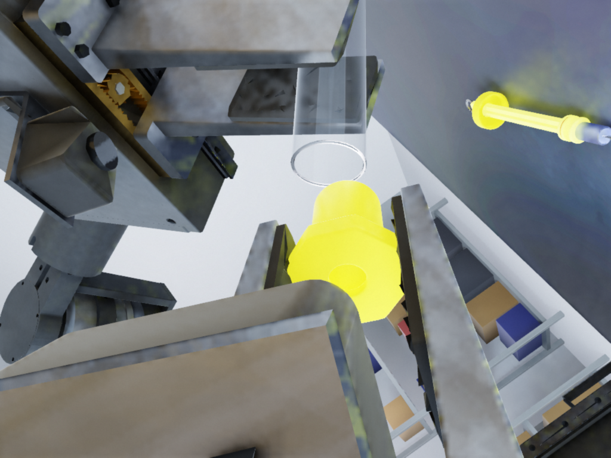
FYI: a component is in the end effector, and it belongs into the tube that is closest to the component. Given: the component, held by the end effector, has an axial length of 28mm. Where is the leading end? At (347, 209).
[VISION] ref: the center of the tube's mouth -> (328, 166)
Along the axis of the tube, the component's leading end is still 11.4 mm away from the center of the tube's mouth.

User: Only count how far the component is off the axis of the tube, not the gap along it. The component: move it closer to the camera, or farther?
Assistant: Closer
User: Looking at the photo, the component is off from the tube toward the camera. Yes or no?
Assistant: No
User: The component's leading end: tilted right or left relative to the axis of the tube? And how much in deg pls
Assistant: 0°
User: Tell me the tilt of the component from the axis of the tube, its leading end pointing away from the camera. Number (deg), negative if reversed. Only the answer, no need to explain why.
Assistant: 28
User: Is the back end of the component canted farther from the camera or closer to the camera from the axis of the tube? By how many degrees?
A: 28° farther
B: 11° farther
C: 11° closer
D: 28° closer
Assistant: D
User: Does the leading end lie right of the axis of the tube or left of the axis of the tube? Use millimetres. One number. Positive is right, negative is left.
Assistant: 5
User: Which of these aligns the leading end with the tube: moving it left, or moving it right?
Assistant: Left
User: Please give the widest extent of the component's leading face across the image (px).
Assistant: 67 px
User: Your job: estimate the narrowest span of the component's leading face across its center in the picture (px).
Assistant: 58 px
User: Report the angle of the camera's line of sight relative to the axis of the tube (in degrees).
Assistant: 53°
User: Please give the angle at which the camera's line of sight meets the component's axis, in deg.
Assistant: 30°
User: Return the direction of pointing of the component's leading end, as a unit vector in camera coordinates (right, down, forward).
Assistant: [0.06, -0.53, 0.85]
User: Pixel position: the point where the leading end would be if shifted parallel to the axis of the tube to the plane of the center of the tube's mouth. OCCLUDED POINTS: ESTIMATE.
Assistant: (347, 170)
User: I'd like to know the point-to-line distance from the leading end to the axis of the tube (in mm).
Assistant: 5 mm
